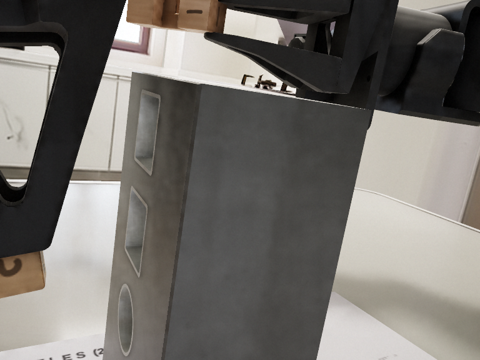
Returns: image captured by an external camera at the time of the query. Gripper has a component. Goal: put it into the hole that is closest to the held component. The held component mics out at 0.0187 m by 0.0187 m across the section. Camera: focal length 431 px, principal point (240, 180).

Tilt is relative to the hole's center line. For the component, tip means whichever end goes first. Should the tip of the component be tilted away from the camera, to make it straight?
Yes

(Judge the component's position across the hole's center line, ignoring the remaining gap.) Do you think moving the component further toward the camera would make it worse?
No

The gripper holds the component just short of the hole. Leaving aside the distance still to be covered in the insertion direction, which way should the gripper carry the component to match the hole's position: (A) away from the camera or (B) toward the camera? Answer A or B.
B

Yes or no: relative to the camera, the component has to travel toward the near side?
Yes

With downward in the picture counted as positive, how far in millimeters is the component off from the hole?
+6.6 mm

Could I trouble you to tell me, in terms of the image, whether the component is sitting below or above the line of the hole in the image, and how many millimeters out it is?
Below, 6.6 mm

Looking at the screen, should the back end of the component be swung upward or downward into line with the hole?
upward
